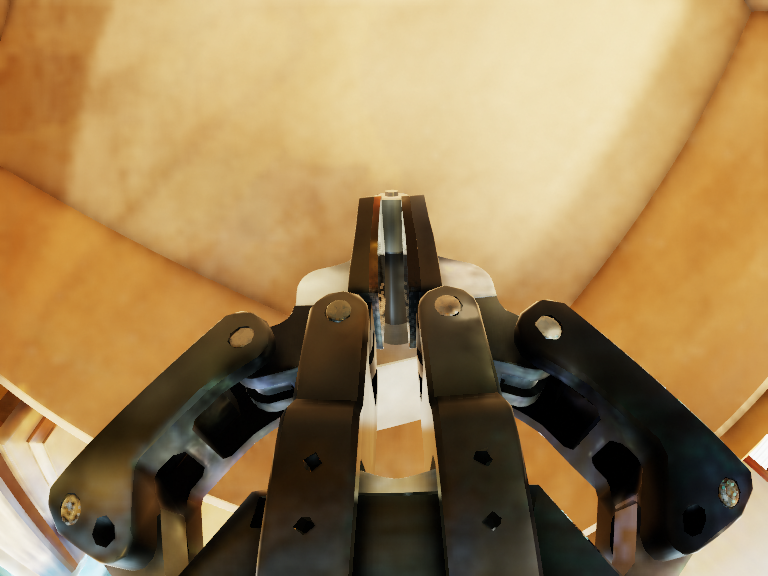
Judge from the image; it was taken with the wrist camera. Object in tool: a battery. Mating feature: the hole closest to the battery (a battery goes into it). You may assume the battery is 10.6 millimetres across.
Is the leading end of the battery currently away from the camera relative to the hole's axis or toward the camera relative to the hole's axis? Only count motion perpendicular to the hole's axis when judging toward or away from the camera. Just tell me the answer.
Toward
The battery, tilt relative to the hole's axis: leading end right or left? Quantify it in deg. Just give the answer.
0.6° left
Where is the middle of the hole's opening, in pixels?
(397, 331)
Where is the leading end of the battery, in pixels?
(395, 318)
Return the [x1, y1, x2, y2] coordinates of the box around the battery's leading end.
[380, 310, 411, 327]
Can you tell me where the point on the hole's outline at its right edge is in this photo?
(419, 331)
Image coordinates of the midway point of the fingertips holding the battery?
(392, 223)
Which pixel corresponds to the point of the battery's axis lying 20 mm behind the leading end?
(394, 265)
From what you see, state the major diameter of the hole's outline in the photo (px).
43
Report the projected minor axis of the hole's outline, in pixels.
25
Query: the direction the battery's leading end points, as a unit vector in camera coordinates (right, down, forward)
[0.04, 0.87, 0.48]
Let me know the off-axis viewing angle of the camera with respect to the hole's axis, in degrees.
54.0
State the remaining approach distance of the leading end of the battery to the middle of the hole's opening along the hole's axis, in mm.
7.7 mm
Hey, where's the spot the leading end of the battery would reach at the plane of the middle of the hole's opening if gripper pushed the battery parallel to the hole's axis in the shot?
(396, 336)
